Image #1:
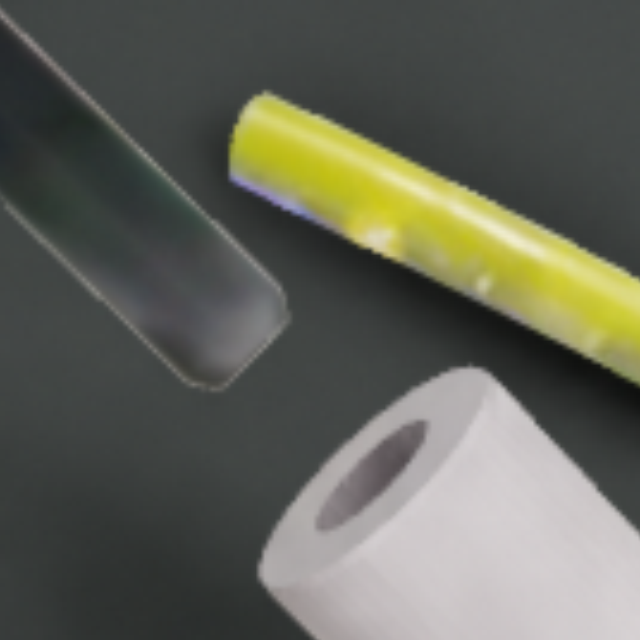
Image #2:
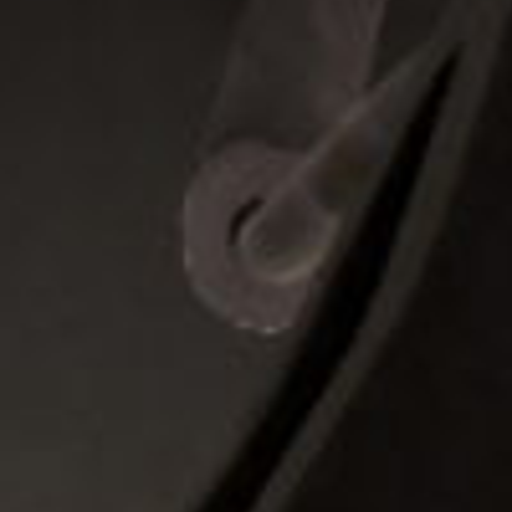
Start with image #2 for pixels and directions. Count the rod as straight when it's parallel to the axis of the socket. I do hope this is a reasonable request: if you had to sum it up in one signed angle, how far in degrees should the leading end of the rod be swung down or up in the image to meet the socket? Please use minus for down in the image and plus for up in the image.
+13°

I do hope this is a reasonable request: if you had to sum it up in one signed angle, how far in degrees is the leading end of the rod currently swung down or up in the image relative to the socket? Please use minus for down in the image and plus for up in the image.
-13°

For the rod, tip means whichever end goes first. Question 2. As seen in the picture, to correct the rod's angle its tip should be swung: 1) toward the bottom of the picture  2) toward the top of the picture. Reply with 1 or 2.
2

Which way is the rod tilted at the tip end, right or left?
Left

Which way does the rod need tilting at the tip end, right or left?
Right

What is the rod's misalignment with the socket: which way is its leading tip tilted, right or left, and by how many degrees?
Left, 8 degrees
